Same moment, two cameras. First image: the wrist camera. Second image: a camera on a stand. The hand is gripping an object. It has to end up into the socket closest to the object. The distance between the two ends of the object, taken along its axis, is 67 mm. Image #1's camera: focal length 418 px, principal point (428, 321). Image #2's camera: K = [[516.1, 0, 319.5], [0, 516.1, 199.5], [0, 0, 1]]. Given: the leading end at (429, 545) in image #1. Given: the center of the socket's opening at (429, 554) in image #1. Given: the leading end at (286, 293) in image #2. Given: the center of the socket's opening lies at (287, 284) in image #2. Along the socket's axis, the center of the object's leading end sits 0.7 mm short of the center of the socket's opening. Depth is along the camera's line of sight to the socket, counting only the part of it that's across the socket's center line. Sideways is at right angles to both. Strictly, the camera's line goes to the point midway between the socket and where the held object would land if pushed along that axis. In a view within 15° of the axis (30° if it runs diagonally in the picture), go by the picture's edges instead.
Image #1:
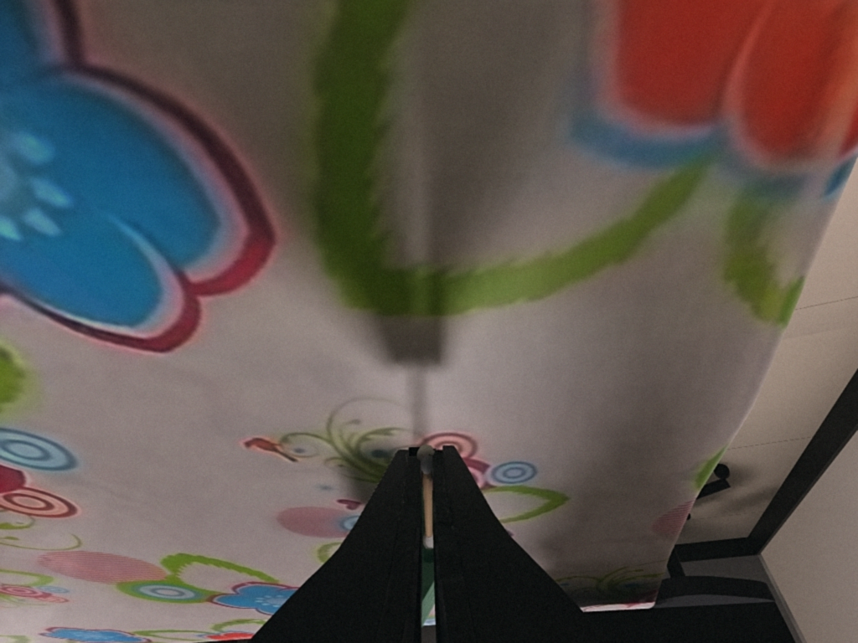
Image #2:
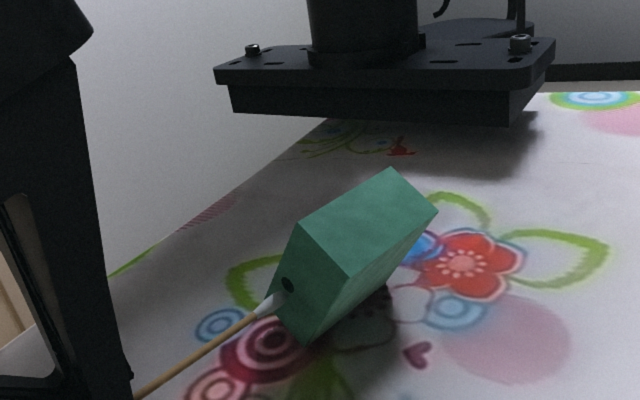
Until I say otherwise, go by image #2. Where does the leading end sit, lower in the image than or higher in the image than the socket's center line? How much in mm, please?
2 mm lower
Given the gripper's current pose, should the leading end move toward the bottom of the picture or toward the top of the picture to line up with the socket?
up
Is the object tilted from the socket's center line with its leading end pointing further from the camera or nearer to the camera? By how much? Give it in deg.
2° further
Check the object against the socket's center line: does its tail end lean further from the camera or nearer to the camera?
nearer
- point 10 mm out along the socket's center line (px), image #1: (429, 544)
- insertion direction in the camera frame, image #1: [-0.01, 0.70, 0.71]
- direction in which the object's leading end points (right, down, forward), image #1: [0.01, 0.69, 0.73]
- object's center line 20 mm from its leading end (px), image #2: (231, 331)
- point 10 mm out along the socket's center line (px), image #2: (260, 303)
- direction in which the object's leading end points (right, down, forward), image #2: [0.68, -0.39, 0.62]
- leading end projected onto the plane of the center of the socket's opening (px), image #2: (288, 291)
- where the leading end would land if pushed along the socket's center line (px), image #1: (429, 545)
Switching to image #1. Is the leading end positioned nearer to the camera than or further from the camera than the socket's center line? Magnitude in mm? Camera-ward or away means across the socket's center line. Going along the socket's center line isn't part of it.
2 mm further
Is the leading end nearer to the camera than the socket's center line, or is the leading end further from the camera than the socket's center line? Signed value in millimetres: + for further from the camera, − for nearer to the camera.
2
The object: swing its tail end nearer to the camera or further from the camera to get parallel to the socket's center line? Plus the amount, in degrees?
1° further
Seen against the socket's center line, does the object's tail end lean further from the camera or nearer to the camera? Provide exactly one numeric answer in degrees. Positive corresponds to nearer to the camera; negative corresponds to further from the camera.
1
